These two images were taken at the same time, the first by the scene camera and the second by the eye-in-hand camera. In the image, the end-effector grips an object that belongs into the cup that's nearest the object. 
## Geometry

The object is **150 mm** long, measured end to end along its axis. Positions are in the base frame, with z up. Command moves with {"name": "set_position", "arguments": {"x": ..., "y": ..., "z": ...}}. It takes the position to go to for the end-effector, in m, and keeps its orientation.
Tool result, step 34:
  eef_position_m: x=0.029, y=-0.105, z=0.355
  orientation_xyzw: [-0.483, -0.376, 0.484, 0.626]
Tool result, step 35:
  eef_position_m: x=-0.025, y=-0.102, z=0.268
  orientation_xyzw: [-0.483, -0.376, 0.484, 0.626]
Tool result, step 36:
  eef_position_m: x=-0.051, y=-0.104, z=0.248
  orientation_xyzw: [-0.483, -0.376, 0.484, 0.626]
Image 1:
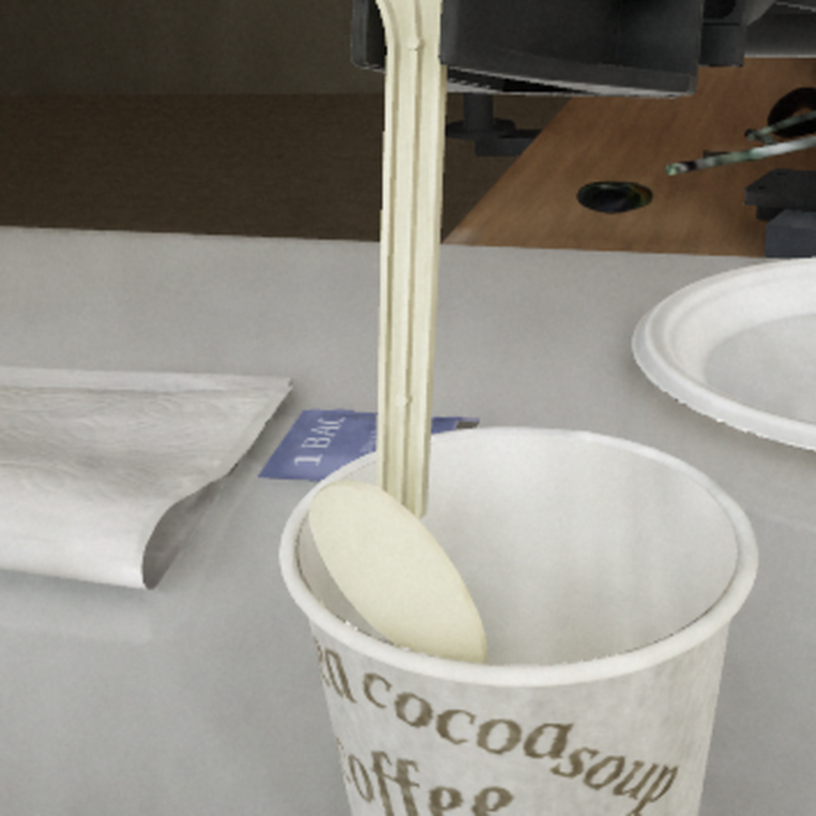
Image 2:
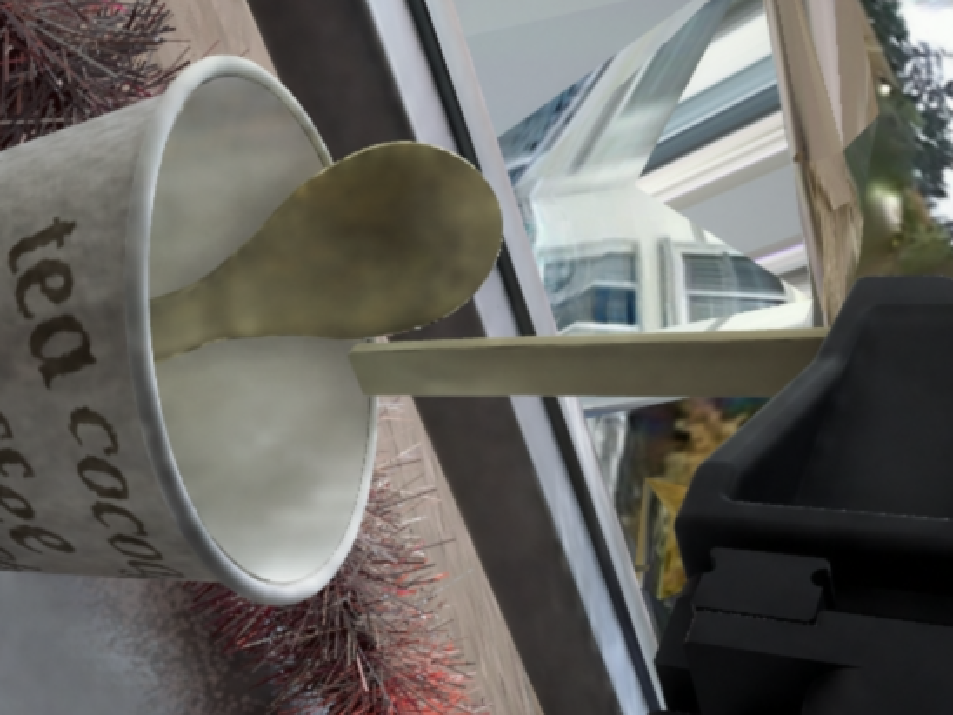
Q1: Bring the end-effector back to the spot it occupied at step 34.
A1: {"name": "set_position", "arguments": {"x": 0.029, "y": -0.105, "z": 0.355}}
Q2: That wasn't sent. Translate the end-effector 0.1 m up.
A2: {"name": "set_position", "arguments": {"x": -0.051, "y": -0.104, "z": 0.348}}
